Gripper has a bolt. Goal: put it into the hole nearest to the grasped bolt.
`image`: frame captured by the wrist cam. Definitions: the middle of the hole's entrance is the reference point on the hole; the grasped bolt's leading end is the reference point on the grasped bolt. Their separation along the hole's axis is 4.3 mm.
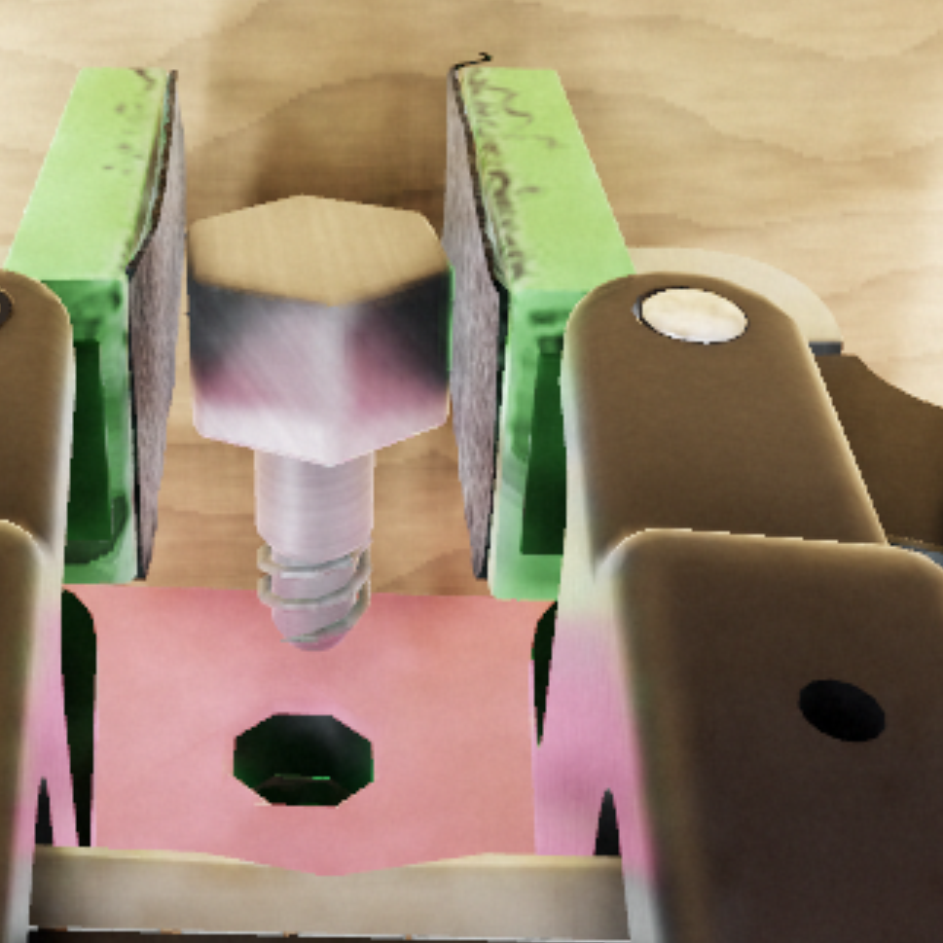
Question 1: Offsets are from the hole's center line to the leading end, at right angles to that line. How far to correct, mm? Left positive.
1 mm

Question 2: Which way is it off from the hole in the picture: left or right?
Right

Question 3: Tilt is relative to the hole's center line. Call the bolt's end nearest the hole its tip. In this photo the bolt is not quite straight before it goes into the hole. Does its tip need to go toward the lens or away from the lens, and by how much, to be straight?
Toward the lens, 3°

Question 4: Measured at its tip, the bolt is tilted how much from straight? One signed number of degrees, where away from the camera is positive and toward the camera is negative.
+3°

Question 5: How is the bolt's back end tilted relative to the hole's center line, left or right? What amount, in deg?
Left, 1°

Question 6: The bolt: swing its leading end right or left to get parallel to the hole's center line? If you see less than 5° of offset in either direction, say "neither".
neither

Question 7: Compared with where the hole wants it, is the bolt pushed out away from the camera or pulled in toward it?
Pushed out
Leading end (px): (313, 634)
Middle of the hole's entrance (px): (303, 750)
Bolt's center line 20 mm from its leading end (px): (314, 432)
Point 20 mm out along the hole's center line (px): (309, 533)
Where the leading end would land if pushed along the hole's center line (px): (312, 676)
